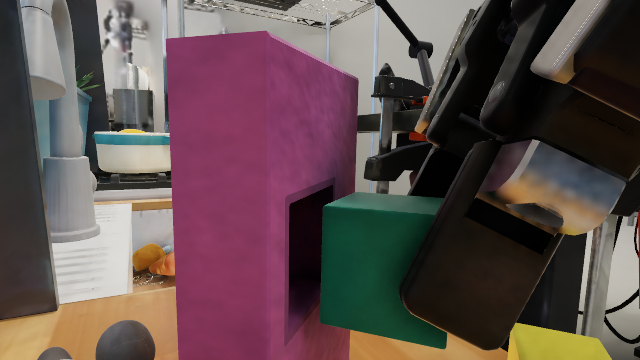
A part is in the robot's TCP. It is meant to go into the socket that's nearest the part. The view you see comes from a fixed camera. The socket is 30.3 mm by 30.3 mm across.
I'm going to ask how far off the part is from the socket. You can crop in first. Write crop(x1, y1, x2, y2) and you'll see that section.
crop(210, 50, 520, 360)
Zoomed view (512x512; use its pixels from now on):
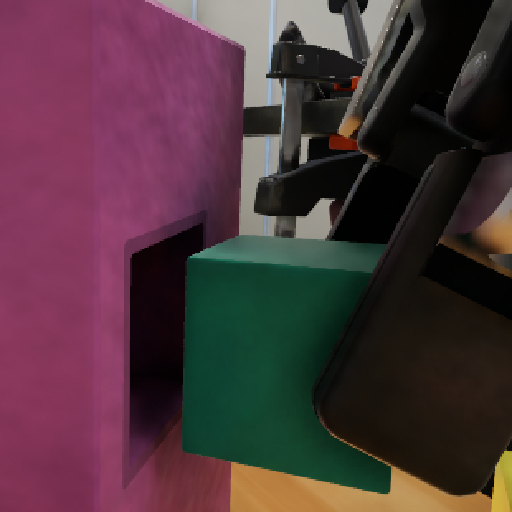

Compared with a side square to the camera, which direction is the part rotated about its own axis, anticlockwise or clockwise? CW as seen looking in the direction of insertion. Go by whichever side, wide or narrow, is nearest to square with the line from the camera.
Anticlockwise

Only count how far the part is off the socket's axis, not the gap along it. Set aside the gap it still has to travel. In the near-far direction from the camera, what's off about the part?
It's too far from the camera.

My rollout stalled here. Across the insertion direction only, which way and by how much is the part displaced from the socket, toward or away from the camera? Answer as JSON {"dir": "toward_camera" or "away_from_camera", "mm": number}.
{"dir": "away_from_camera", "mm": 7.2}

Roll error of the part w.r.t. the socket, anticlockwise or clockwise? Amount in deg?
2.7° clockwise

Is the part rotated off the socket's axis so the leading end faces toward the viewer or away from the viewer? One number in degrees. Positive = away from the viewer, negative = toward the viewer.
0.9

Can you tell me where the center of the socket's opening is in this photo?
(171, 330)

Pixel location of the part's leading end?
(213, 330)

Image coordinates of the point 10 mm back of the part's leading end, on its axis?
(272, 338)

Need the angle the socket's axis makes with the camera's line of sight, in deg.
70.2

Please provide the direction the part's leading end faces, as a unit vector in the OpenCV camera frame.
[-0.93, -0.06, 0.35]

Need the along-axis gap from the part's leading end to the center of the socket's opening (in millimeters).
4.8

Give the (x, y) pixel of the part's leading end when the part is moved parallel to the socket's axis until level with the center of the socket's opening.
(186, 326)

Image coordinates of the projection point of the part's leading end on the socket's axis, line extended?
(199, 334)
